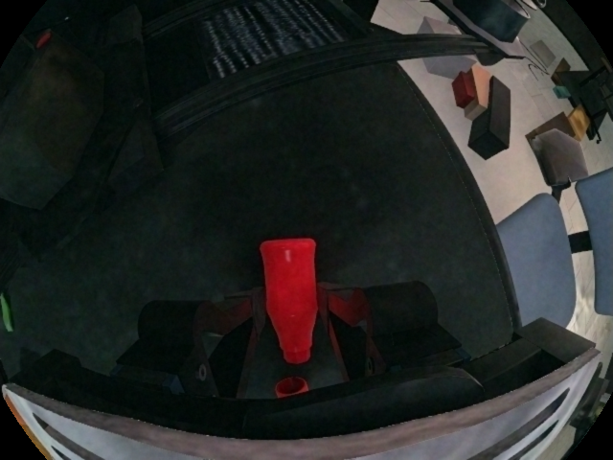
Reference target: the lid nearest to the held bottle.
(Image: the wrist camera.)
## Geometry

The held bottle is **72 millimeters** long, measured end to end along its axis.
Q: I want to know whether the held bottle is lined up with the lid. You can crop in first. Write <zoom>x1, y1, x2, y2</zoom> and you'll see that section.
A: <zoom>230, 270, 380, 420</zoom>
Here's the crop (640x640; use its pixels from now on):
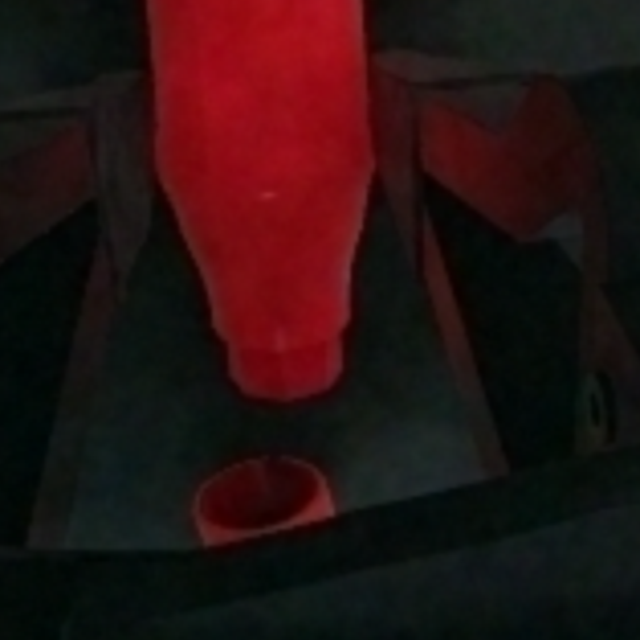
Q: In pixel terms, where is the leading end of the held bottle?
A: x=286, y=372
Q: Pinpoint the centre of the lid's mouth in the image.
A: x=258, y=493
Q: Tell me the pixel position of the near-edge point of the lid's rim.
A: x=266, y=526
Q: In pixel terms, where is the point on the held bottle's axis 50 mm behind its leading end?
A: x=257, y=36
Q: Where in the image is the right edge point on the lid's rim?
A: x=314, y=479
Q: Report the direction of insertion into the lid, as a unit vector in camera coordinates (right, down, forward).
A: [0.21, 0.98, 0.01]
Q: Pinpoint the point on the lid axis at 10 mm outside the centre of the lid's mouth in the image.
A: x=242, y=442
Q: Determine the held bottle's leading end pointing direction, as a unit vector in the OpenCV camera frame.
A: [0.07, 1.00, 0.01]
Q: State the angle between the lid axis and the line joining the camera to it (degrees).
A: 54 degrees
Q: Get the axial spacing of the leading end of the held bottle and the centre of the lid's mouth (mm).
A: 21 mm
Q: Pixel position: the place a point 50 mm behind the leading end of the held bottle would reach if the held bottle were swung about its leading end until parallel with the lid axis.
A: x=204, y=43
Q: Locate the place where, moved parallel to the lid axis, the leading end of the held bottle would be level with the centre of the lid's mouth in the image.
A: x=316, y=481
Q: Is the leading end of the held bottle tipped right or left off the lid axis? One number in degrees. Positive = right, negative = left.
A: -8
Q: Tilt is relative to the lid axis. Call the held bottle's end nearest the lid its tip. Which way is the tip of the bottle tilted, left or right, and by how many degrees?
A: Left, 8 degrees
